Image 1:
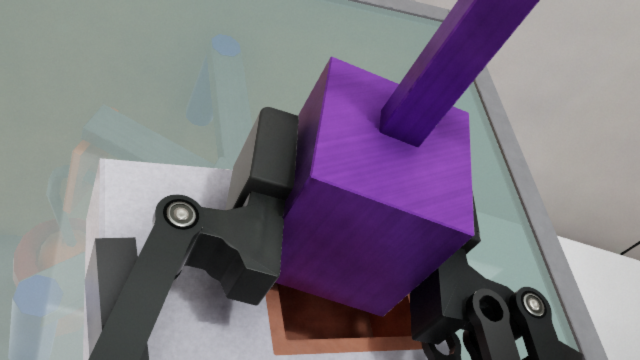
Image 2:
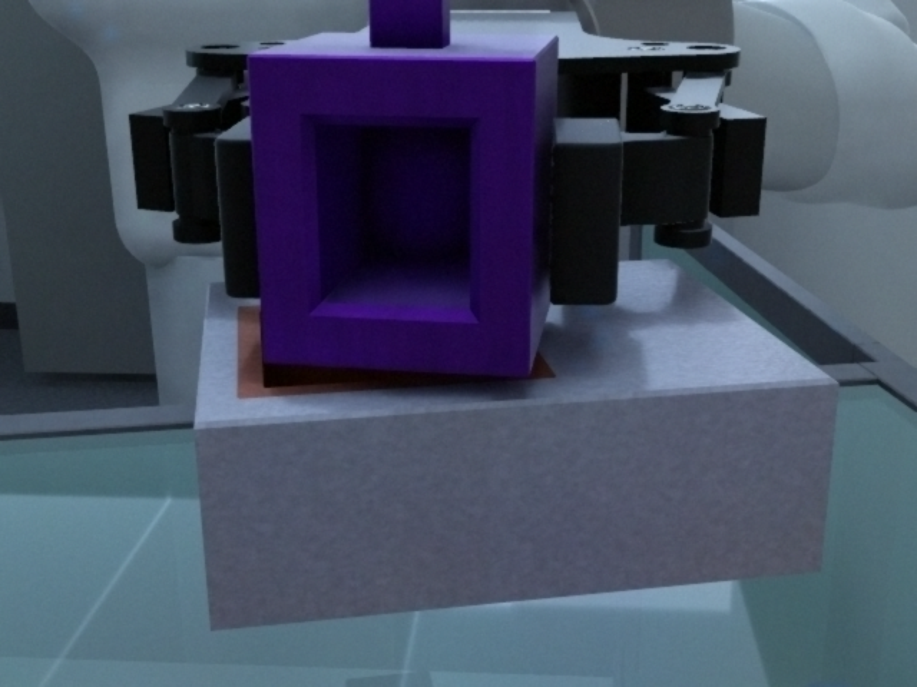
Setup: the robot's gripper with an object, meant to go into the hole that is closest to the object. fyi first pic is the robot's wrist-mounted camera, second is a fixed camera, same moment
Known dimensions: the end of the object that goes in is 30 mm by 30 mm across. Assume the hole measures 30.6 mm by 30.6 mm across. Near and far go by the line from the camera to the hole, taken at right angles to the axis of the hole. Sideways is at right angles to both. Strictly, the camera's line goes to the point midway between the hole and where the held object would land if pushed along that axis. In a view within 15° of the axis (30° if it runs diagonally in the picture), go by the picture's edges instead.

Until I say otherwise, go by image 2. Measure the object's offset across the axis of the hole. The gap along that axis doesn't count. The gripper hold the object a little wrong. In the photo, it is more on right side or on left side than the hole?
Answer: Right side

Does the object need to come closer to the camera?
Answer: No.

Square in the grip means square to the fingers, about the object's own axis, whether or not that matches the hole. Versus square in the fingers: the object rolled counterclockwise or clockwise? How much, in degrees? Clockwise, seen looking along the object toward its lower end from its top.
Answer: clockwise, 5 degrees

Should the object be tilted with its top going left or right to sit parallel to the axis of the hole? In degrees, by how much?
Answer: 0 degrees

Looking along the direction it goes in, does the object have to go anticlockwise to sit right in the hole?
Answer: Yes
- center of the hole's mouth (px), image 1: [341, 270]
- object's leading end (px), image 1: [325, 235]
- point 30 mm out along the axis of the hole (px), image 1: [408, 195]
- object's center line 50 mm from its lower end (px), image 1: [446, 78]
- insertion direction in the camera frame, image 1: [-0.39, 0.56, 0.74]
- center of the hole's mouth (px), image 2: [382, 338]
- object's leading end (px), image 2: [419, 329]
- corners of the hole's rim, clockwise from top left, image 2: [259, 311], [478, 298], [526, 370], [263, 388]
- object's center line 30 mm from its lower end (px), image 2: [416, 79]
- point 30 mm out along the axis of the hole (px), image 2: [375, 100]
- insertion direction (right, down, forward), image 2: [0.01, 0.95, 0.32]
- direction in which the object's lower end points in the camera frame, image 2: [0.00, 0.95, 0.32]
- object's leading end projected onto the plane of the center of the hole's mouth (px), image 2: [419, 353]
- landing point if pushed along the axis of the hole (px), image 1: [319, 242]

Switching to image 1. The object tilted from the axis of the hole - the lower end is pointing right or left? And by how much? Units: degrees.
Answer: right, 1 degree
